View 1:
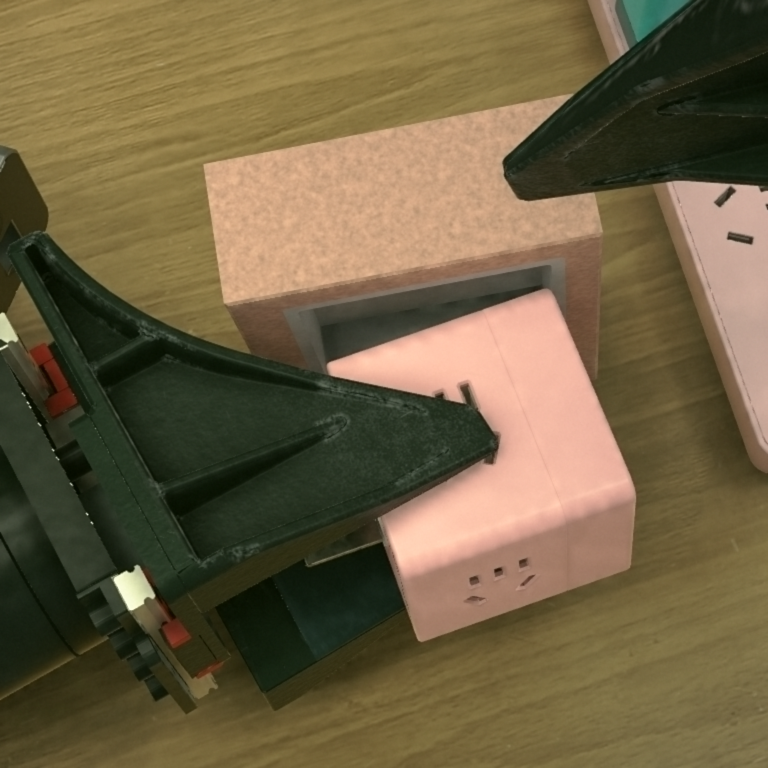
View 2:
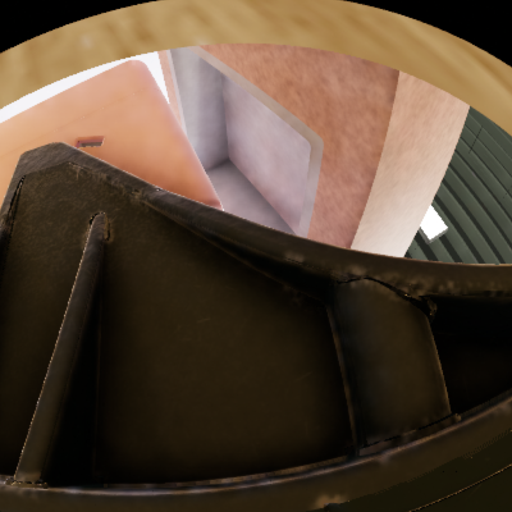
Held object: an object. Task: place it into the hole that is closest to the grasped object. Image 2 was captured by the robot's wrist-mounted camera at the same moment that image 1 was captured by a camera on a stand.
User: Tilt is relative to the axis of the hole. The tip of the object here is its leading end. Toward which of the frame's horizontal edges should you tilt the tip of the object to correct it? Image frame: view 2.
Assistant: Toward the top edge
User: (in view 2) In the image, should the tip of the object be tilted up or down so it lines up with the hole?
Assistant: up
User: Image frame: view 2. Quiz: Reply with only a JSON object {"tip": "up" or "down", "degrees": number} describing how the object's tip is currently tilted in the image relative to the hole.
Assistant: {"tip": "down", "degrees": 3}
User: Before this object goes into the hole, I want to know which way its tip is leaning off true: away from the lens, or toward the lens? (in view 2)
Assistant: Toward the lens
